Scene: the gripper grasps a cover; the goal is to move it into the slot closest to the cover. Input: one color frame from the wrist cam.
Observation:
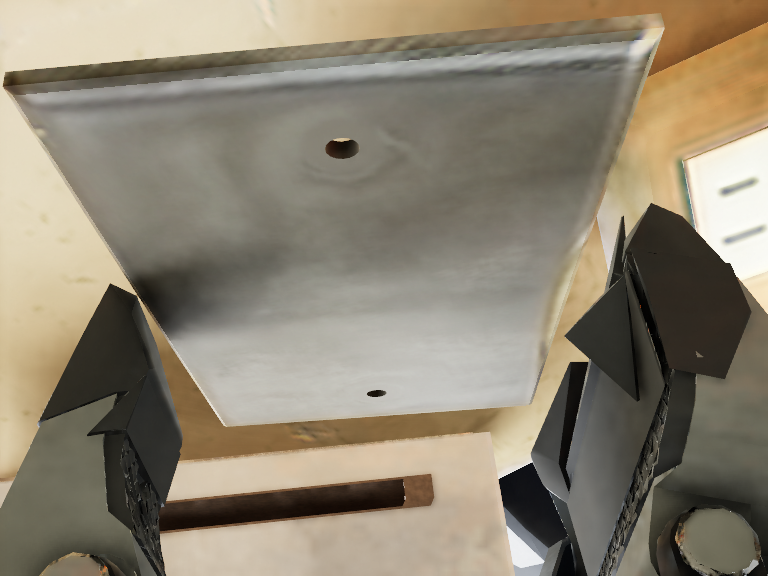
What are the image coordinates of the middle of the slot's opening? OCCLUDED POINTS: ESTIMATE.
(246, 508)
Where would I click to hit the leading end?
(377, 411)
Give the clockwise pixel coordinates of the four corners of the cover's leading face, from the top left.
(223, 416), (529, 395), (531, 406), (223, 428)
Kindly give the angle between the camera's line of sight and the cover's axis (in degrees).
19.0
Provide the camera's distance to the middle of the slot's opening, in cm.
19.8 cm
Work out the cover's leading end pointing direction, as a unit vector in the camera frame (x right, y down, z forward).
[0.03, 0.45, 0.89]
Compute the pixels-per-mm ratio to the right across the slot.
4.7
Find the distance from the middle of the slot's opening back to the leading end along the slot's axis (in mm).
14.9
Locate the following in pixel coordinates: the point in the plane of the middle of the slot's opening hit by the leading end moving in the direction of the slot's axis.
(380, 440)
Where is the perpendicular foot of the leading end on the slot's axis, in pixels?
(233, 483)
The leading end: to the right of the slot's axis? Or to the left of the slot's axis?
right
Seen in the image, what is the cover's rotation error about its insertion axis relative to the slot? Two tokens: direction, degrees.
clockwise 1.9
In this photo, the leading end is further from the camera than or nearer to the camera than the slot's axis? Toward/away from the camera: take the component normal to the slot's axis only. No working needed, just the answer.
further
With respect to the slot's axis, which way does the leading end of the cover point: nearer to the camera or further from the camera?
further
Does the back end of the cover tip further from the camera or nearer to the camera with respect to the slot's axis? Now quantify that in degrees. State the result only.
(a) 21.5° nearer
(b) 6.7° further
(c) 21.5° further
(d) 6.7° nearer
d
